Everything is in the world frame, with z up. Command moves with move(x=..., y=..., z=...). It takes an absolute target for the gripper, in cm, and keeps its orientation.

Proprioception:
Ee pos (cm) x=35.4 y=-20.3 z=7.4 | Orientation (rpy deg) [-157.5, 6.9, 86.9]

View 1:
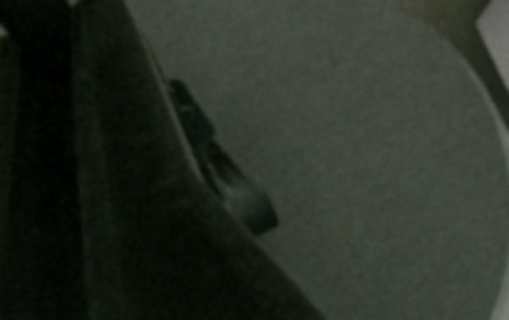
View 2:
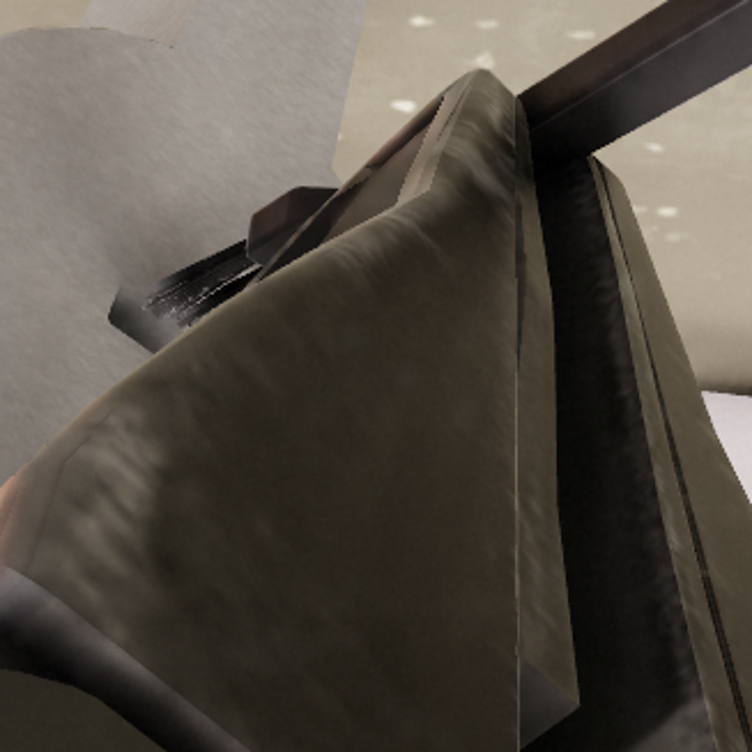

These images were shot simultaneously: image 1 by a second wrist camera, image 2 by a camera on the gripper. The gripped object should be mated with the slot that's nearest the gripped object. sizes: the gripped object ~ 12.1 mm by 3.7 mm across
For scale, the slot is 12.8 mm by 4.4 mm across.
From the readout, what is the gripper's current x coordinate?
35.4 cm
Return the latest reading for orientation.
[-157.5, 6.9, 86.9]
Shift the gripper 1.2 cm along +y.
move(x=35.4, y=-19.1, z=7.4)
